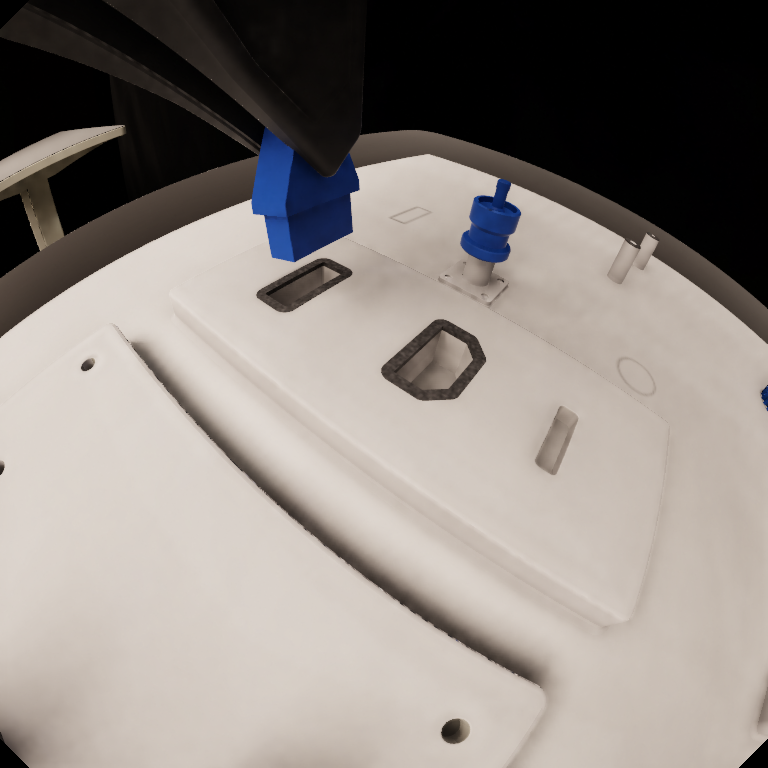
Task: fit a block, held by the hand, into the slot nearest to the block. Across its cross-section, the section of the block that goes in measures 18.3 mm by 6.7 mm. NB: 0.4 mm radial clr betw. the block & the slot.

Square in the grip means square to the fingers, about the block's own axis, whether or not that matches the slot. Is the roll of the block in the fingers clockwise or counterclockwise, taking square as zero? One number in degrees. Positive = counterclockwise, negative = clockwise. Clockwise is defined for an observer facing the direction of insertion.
7
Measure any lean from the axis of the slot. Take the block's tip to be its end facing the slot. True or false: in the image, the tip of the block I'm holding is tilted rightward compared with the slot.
True
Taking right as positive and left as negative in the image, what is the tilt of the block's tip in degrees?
7°
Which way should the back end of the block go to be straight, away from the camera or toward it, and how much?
Toward the camera, 8 degrees.
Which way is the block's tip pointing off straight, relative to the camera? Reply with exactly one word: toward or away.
toward
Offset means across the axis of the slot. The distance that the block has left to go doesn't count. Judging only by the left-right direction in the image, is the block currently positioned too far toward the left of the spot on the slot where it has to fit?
No
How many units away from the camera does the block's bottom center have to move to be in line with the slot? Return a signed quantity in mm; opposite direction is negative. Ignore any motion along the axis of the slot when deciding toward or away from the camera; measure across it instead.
4
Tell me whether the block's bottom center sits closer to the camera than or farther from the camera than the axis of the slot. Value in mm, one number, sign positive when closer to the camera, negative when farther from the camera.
4
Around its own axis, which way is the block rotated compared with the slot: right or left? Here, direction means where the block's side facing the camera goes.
right
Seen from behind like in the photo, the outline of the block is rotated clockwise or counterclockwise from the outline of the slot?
counterclockwise
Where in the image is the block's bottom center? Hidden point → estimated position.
(314, 243)
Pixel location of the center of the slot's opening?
(305, 282)
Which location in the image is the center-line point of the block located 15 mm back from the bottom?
(305, 174)
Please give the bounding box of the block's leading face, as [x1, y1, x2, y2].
[271, 228, 353, 262]
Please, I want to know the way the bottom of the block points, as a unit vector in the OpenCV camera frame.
[0.03, 0.73, 0.68]
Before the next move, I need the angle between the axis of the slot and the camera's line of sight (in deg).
56 deg
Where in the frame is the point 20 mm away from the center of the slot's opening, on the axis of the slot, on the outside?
(305, 203)
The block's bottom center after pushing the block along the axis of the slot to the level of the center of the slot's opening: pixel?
(314, 291)
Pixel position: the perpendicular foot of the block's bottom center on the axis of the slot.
(305, 235)
